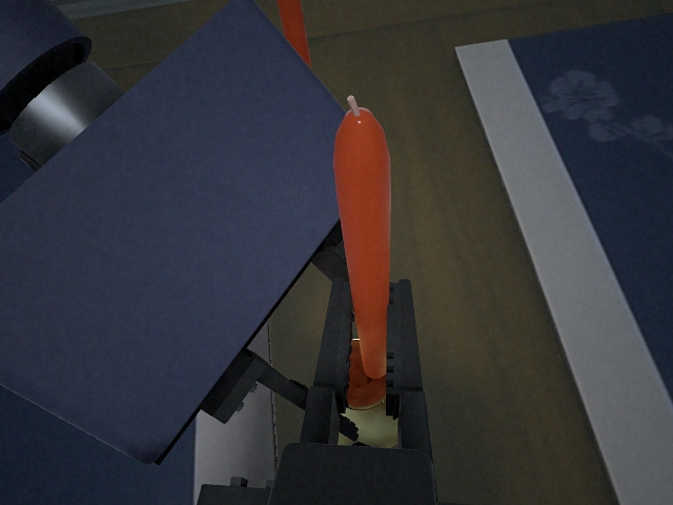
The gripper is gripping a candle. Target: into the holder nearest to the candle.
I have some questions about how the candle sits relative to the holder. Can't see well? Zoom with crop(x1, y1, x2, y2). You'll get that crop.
crop(310, 300, 460, 450)
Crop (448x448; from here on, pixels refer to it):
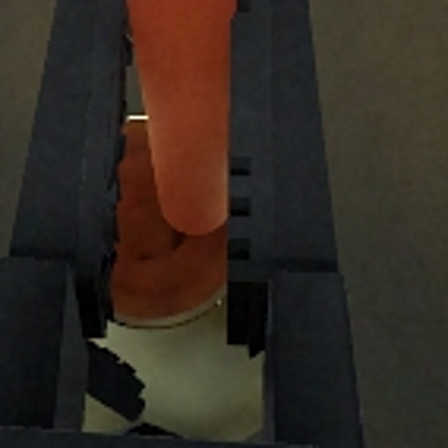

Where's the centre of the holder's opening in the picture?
[148, 216]

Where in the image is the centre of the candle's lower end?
[195, 200]

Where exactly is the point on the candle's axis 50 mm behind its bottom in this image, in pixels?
[188, 108]

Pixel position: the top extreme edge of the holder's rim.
[146, 124]

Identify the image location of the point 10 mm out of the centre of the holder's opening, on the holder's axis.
[146, 202]

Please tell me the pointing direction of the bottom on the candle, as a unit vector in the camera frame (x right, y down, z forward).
[0.09, 0.47, 0.88]

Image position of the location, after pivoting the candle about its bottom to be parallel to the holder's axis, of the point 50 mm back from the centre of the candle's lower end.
[190, 112]

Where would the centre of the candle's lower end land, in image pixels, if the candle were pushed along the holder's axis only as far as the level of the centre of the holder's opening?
[195, 203]

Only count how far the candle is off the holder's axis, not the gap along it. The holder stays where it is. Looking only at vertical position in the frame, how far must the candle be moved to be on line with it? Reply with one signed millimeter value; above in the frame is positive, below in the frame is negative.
-1.9 mm

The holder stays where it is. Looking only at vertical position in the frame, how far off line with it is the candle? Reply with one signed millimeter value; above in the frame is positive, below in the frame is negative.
+1.9 mm

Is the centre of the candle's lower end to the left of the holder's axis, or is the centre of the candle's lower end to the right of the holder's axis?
Right
